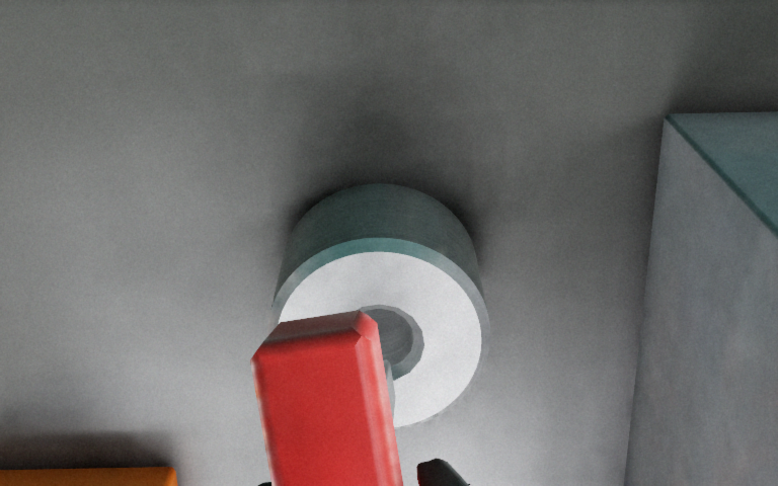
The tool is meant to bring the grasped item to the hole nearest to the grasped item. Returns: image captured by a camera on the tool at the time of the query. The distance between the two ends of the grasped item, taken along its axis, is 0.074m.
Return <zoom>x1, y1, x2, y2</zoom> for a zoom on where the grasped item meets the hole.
<zoom>130, 166, 450, 486</zoom>
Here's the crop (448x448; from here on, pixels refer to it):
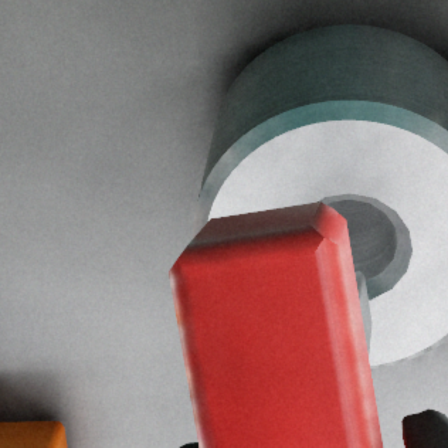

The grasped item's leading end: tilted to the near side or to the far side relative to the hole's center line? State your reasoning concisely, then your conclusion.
If it were straight, the grasped item would be seen about 33° from end-on
It's seen about 14° from end-on
Its tail end leans 33 - 14 = 19° to the near side, so its leading end points to the far side
Final answer: Far side

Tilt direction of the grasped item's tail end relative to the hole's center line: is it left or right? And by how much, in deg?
Left, 2 degrees

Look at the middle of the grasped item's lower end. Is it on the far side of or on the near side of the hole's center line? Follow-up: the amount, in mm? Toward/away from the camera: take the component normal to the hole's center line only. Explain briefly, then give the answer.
Leading end at (339, 302), hole at (349, 249)
Gap along the axis ≈ 5.4 mm
Pushed straight in, it lands at (340, 281)
Its miss has a component of 31.9 px to the far side
Scale that way ≈ 6.1 px/mm
Offset = 31.9 / 6.1 = 5.2 mm
Final answer: Far side, 5.2 mm

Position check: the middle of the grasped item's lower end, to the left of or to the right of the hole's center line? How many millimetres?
Left, 1.2 mm
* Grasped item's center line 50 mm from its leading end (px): (314, 421)
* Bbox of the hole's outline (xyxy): [290, 197, 407, 299]
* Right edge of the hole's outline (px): (408, 250)
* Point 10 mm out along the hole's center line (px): (348, 288)
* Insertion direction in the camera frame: [0.00, -0.42, 0.91]
